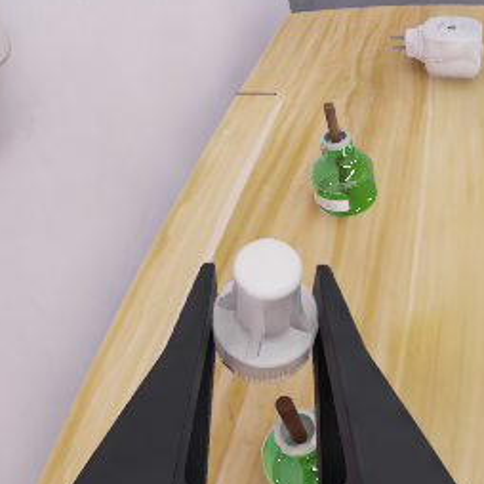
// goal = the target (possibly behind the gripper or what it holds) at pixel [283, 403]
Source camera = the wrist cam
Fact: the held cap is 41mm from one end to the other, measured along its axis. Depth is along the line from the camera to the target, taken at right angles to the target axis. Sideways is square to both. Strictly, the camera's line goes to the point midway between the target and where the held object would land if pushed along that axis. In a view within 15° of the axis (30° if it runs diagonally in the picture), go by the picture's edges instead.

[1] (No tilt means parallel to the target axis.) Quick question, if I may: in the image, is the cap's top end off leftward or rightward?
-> It is off 9° rightward.
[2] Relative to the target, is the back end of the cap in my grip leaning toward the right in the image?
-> Yes
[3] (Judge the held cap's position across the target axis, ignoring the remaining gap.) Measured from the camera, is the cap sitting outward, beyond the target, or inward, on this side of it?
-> Inward
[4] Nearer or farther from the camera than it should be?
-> nearer
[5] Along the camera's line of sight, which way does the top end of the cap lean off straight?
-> Toward the camera
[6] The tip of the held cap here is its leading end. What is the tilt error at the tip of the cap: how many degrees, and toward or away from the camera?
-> 18° away from the camera
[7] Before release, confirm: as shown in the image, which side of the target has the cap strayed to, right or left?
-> Right
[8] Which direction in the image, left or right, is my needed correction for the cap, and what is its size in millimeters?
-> Left, 3.9 mm
